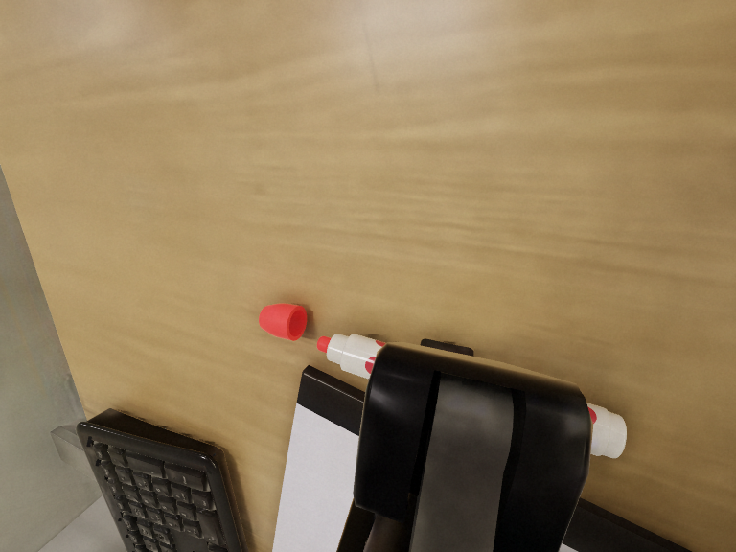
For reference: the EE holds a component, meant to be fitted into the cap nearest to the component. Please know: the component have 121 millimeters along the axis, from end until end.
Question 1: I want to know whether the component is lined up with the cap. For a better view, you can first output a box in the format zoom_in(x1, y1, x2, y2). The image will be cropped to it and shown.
zoom_in(260, 280, 400, 420)
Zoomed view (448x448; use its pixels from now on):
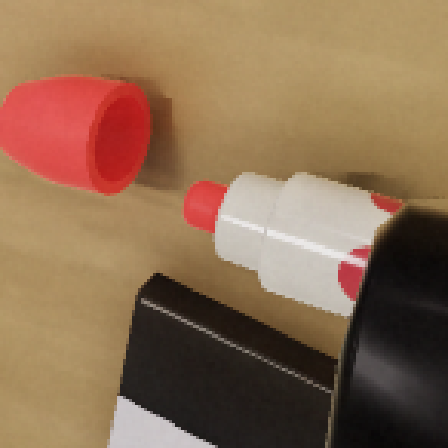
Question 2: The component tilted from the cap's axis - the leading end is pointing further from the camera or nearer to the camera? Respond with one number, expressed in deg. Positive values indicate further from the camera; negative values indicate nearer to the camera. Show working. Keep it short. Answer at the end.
If it were straight, the component would be seen about 62° from end-on
It's seen about 67° from end-on
Its rear end leans 67 - 62 = 5° further from the camera, so its leading end points nearer to the camera
Answer: -5
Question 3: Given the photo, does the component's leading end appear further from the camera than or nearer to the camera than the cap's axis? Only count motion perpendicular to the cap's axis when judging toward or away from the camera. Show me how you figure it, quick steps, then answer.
Leading end at [189, 200], cap at [120, 139]
Gap along the axis ≈ 15.7 mm
Pushed straight in, it lands at [99, 180]
Its miss has a component of 10.9 px nearer to the camera
Scale that way ≈ 3.59 px/mm
Offset = 10.9 / 3.59 = 3.0 mm
Answer: Nearer
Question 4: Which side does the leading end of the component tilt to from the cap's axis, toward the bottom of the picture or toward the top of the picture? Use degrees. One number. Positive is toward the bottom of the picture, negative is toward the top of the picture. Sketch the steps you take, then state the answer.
Leading end at [189, 200]
20 mm back along its center line: [316, 240]
If it were straight, that would be at [314, 227]
The difference has a component of 13.1 px toward the bottom of the picture
At about 7.38 px/mm, that's 13.1 / 7.38 = 1.8 mm
Its rear end leans asin(1.8 / 20) = 5° that way, so its leading end points toward the top of the picture
Answer: -5
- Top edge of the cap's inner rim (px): [130, 96]
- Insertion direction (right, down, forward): [-0.92, -0.11, 0.38]
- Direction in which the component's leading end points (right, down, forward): [-0.92, -0.22, 0.31]
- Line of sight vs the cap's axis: 58 degrees
